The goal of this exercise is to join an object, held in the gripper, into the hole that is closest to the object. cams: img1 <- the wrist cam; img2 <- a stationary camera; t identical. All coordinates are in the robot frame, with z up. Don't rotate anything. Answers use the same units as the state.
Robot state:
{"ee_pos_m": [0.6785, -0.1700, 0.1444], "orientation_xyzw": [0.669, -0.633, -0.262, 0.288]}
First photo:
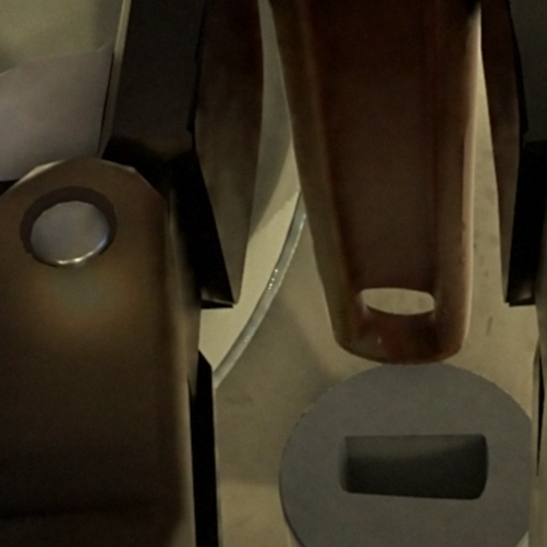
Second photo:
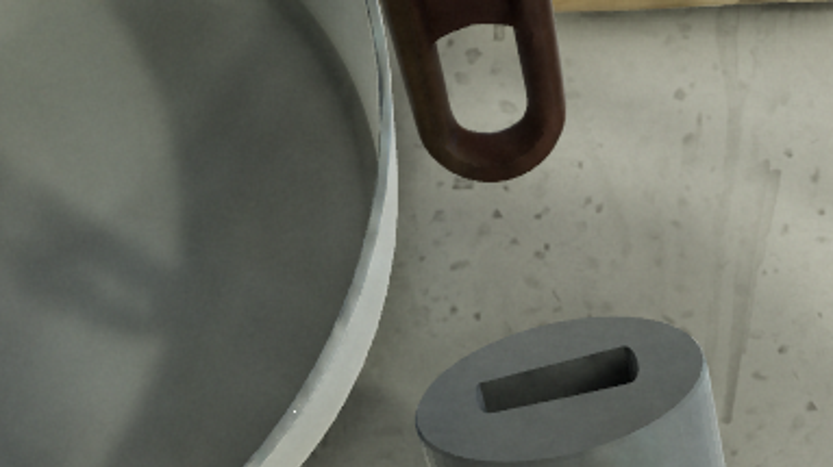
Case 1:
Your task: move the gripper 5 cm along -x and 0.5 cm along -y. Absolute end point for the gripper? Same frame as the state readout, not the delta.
[0.6285, -0.1750, 0.1444]
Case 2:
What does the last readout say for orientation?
[0.669, -0.633, -0.262, 0.288]
